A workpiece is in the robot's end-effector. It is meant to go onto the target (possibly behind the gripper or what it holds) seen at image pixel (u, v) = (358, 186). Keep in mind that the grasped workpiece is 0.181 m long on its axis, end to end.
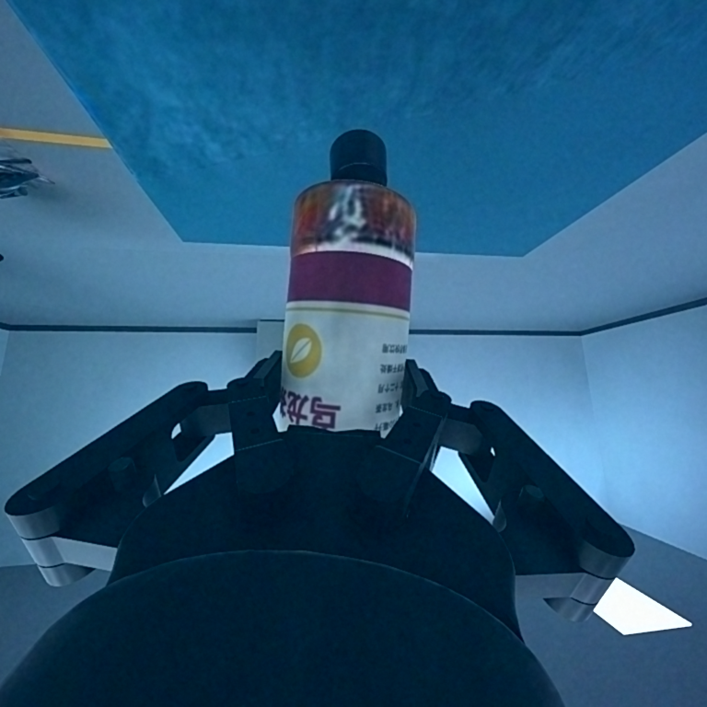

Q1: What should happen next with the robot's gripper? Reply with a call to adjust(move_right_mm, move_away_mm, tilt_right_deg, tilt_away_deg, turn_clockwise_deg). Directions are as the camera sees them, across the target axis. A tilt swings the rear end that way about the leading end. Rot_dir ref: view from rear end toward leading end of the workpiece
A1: adjust(2.3, 0.6, 6, -13, 0)
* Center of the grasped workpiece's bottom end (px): [355, 209]
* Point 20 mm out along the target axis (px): [359, 220]
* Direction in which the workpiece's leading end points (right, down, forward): [0.08, -0.99, -0.06]
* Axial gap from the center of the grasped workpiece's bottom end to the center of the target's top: 14.0 mm
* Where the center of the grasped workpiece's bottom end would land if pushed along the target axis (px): [354, 186]
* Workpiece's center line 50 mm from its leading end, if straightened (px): [357, 300]
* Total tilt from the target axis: 15°
